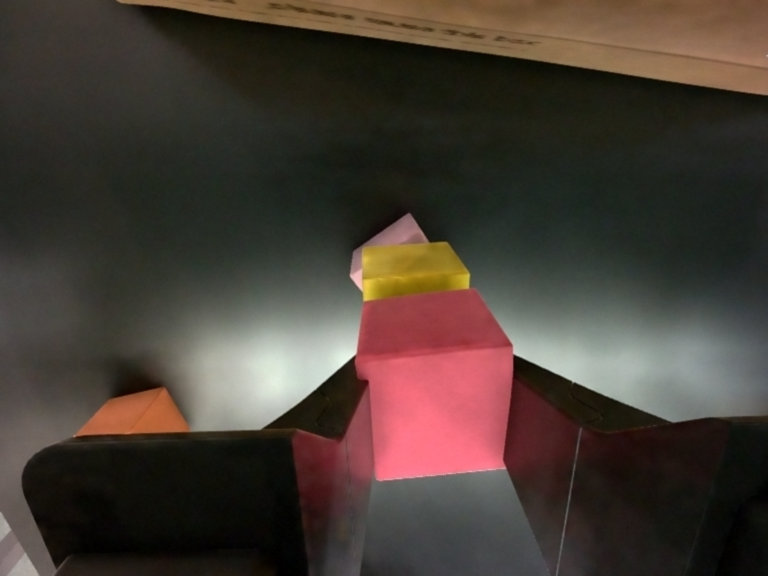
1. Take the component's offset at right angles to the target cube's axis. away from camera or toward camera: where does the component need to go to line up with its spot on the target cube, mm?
toward camera, 4.5 mm

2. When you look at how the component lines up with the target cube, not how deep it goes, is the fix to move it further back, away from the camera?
No

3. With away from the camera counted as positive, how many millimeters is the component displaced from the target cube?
4.5 mm

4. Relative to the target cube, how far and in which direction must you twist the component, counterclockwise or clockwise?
Twist it 4° clockwise.

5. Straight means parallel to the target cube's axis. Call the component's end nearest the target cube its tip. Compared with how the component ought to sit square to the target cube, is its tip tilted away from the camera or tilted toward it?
Away from the camera

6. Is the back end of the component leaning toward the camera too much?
Yes

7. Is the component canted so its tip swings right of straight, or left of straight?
Right

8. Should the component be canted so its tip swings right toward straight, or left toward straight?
Left
